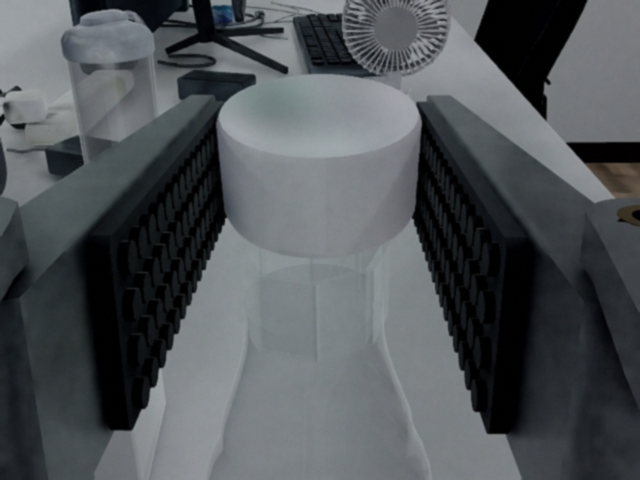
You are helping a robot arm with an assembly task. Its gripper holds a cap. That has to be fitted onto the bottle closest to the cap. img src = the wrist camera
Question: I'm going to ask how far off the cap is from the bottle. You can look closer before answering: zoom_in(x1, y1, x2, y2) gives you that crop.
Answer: zoom_in(150, 70, 420, 340)
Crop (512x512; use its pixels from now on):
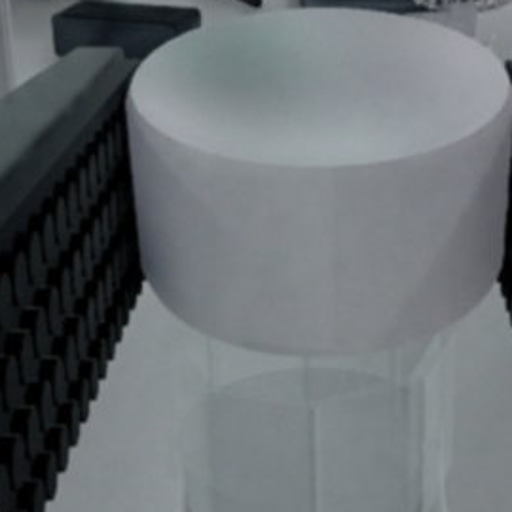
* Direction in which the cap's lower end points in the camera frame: [0.01, 0.83, 0.56]
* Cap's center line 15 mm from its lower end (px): (320, 115)

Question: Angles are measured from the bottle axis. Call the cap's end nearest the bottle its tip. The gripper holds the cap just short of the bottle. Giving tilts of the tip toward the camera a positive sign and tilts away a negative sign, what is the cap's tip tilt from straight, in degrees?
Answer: -7°

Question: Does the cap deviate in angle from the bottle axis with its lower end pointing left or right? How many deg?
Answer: 0 deg
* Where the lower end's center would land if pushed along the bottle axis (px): (322, 324)
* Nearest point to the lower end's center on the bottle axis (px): (304, 270)

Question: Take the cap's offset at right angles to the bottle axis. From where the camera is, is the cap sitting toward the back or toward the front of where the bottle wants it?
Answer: back

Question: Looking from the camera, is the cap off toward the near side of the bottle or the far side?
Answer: Far side
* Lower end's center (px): (321, 263)
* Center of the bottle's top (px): (305, 332)
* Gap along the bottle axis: 6.4 mm
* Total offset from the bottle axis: 2.3 mm
